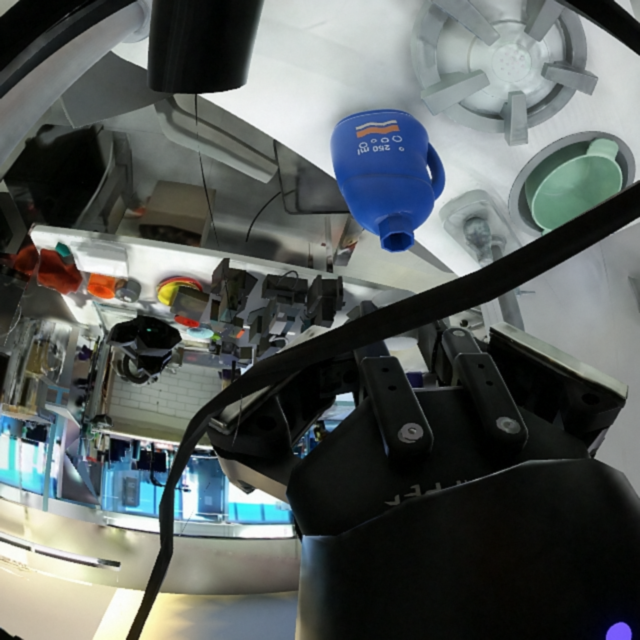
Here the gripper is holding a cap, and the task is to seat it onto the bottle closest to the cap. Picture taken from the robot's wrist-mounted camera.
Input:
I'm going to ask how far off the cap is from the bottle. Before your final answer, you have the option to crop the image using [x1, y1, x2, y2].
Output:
[290, 190, 480, 380]
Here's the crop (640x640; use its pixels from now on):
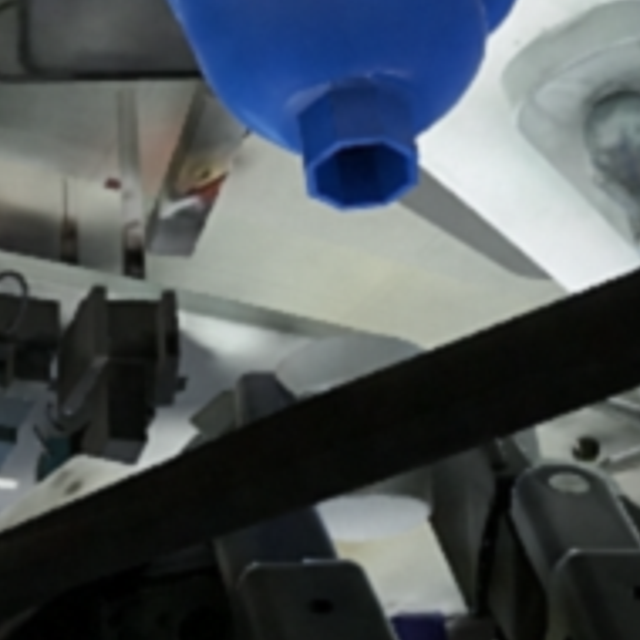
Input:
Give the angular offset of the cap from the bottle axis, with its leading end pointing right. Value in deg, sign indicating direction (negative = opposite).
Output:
2
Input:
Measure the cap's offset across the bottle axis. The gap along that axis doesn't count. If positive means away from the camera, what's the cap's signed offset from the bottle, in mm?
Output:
+2.9 mm
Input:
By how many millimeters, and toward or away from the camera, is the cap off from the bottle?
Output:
2.9 mm away from the camera.
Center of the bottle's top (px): x=362, y=175
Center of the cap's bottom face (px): x=355, y=372
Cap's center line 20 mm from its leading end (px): x=366, y=496
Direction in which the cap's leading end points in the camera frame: [0.02, -0.91, 0.42]
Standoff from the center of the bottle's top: 34.3 mm
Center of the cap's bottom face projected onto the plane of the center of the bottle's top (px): x=328, y=191
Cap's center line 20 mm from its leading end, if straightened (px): x=370, y=496
